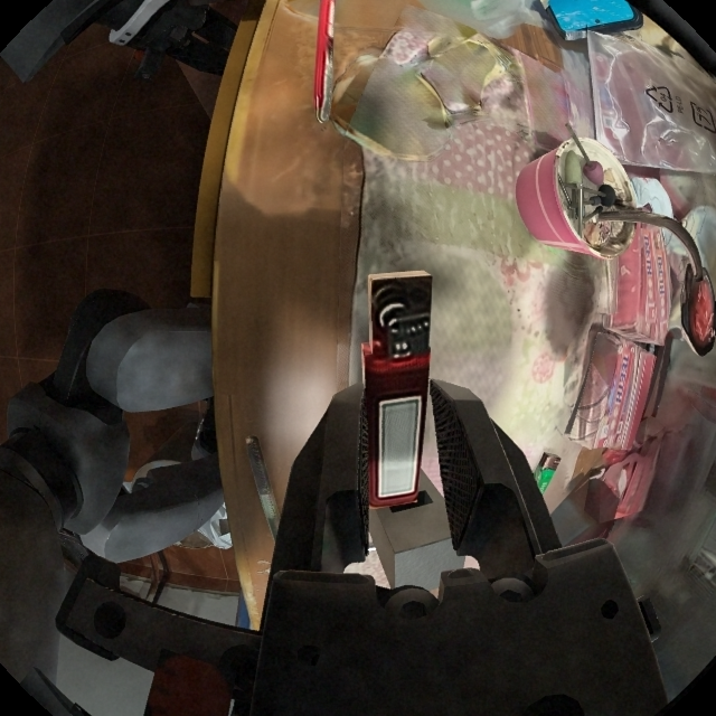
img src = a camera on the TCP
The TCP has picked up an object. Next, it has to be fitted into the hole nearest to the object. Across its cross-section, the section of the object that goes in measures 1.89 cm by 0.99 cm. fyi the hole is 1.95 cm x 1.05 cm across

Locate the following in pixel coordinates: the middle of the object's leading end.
x=391, y=498
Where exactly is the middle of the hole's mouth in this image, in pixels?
x=409, y=501
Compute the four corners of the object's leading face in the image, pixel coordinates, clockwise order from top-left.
x=367, y=492, x=412, y=486, x=417, y=504, x=369, y=510
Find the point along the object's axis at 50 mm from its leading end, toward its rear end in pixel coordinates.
x=392, y=394
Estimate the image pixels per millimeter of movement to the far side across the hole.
1.4
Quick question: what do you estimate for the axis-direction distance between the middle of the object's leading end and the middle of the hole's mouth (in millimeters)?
10.9 mm
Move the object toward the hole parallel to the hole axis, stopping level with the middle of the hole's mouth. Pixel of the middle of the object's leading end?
x=392, y=517
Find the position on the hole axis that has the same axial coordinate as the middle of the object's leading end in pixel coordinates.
x=409, y=481
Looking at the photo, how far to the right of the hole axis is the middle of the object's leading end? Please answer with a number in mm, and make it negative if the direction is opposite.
-7.4
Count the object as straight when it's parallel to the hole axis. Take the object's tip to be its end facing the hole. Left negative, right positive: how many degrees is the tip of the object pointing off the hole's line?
-3°
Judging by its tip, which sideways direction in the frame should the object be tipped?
Right
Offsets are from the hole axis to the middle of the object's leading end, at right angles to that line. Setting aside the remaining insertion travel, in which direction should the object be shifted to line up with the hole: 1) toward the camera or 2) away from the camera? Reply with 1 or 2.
2
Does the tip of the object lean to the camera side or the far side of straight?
It leans to the far side, by 12°.
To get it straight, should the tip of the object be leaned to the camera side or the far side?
Lean it 12° to the camera side.
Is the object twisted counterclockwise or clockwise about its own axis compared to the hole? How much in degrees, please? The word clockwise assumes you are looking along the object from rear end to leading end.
Clockwise, 8°
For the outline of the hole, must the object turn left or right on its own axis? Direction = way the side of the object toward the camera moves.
Right
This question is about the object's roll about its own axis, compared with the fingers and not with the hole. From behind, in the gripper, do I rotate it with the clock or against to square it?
with
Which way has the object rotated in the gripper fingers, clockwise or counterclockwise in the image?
Counterclockwise
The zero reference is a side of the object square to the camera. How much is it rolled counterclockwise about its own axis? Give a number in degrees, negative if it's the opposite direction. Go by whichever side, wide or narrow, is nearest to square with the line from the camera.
10
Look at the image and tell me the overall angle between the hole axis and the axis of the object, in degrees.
12°
